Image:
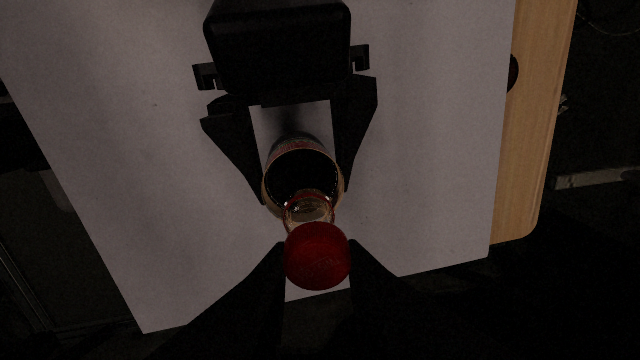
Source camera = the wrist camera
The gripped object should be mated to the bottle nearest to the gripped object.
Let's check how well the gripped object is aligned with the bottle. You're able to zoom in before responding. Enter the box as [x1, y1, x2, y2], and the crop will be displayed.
[240, 180, 370, 310]
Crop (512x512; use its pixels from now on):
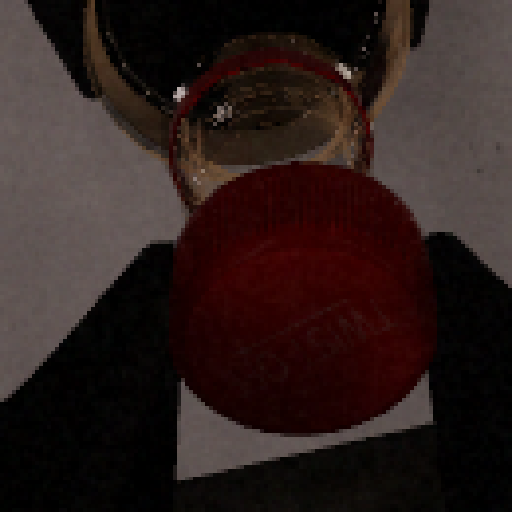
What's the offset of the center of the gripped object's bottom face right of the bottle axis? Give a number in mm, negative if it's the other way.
0.9
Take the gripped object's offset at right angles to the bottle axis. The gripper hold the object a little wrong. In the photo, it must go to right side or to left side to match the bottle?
Left side
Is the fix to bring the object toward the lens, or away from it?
Away from the lens, 1.7 mm.
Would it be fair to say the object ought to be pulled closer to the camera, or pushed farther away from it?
pushed
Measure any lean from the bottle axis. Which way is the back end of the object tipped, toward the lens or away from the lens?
Away from the lens
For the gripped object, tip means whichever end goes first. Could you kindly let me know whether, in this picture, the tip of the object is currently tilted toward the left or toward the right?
The tip is tilted toward the right.
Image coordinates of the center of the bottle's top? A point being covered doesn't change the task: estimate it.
(280, 195)
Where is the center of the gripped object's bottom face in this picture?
(301, 266)
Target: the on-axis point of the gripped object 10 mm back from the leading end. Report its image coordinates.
(303, 327)
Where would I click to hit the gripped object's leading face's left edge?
(176, 284)
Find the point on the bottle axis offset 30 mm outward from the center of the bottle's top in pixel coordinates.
(307, 339)
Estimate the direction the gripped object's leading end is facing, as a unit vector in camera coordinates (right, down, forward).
[-0.04, -0.41, 0.91]
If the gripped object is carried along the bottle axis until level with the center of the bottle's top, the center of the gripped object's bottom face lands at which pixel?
(284, 182)
